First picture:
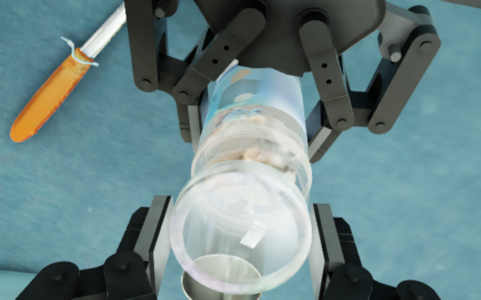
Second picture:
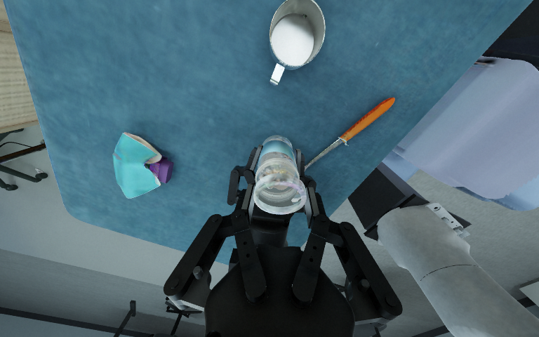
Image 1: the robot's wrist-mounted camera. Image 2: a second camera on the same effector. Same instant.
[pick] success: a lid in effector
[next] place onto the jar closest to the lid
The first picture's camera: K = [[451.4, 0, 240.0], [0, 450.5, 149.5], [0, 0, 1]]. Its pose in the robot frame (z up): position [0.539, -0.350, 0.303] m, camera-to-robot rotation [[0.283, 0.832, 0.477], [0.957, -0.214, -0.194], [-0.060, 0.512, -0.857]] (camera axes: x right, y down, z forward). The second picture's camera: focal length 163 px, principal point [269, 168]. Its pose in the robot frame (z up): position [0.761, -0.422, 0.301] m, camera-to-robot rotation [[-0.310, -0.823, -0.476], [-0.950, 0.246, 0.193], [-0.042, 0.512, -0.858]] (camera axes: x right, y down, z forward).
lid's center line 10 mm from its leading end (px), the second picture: [279, 199]
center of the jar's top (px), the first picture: [247, 196]
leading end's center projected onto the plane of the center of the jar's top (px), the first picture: [242, 201]
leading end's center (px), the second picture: [279, 191]
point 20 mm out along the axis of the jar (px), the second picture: [277, 197]
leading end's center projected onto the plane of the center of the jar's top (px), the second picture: [279, 184]
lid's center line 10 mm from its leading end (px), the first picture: [239, 235]
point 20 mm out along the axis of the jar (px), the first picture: [245, 226]
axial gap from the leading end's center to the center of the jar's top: 14.3 mm

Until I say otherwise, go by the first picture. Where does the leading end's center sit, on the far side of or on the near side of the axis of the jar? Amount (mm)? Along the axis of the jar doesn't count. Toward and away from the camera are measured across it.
far side, 2.9 mm

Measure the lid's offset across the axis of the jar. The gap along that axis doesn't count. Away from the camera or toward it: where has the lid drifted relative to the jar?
Away from it
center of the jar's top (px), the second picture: [277, 186]
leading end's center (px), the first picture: [240, 222]

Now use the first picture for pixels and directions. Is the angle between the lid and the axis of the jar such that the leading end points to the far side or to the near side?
far side
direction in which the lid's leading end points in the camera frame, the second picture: [0.05, -0.65, 0.76]

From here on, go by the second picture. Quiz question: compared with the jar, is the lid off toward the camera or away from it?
Toward it

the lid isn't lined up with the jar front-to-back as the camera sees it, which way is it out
forward, toward the camera
